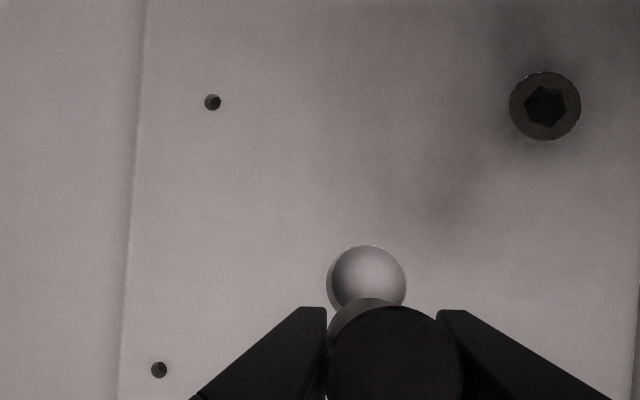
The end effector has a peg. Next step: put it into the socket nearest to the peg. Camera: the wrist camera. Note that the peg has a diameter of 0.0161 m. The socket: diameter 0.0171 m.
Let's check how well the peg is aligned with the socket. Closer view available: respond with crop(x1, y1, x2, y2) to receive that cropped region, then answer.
crop(250, 150, 500, 400)
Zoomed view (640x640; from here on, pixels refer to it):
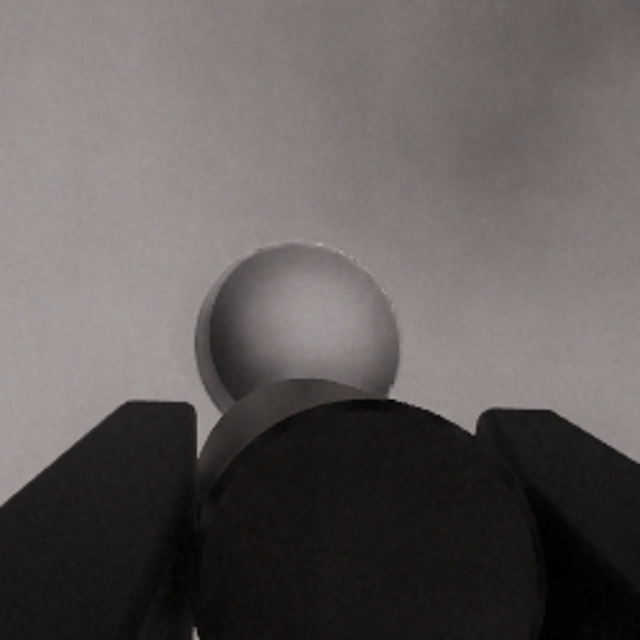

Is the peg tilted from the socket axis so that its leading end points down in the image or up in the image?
Down

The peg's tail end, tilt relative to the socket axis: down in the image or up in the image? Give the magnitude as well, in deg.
Up, 6°

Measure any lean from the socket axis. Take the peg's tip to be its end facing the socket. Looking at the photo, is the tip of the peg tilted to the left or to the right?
To the left.

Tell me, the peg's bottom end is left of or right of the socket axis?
Right

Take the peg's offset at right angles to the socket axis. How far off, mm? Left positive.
-3 mm

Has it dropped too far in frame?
Yes

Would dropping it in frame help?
No

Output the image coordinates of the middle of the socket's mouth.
[296, 344]

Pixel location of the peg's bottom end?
[307, 492]

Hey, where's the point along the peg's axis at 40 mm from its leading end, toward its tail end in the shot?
[352, 557]

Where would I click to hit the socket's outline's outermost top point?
[296, 241]

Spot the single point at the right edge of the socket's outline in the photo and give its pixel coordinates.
[400, 346]

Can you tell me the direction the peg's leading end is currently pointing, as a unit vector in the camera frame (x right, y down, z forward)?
[0.01, 0.11, 0.99]

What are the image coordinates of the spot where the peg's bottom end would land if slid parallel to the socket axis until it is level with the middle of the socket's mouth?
[337, 438]

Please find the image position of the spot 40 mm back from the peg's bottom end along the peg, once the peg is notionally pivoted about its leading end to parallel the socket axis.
[226, 638]
